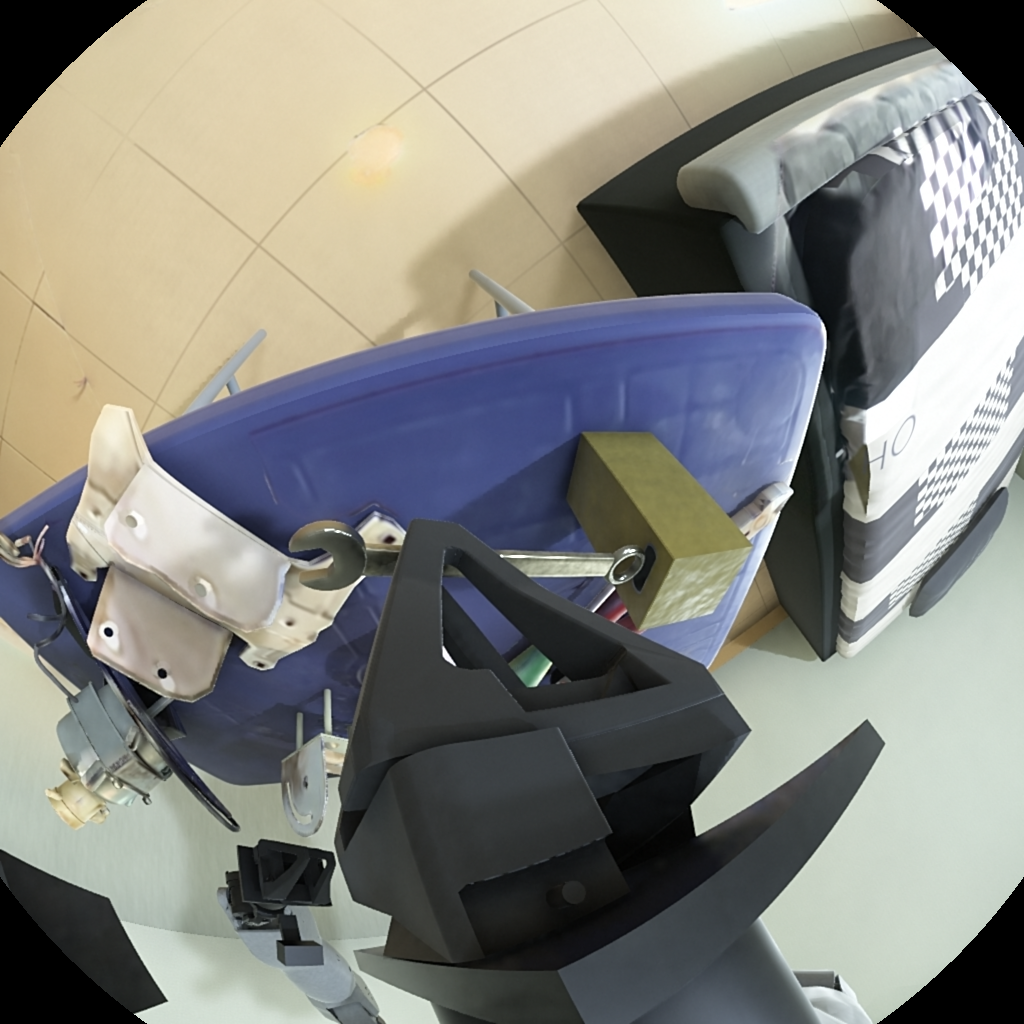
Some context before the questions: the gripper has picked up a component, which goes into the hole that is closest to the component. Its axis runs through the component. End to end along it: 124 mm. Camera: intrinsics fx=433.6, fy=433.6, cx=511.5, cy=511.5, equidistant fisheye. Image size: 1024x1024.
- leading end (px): [641, 564]
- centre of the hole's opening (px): [643, 568]
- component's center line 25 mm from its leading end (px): [591, 565]
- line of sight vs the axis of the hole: 58°
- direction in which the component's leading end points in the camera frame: [0.87, 0.07, 0.48]
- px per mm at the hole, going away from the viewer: 1.3
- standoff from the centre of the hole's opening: 1.1 mm
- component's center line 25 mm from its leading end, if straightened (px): [583, 572]
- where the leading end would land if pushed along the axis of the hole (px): [643, 564]
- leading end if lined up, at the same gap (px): [641, 569]

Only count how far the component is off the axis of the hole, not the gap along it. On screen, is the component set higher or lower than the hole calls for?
higher

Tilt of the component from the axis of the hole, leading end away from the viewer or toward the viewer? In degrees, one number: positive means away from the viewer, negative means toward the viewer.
15

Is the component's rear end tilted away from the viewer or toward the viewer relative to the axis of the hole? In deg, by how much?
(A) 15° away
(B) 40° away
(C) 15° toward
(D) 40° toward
C

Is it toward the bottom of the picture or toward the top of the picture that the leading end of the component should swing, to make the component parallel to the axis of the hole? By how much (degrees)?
up, 5°

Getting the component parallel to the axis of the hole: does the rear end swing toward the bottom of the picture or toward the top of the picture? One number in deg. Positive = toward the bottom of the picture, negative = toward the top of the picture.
5
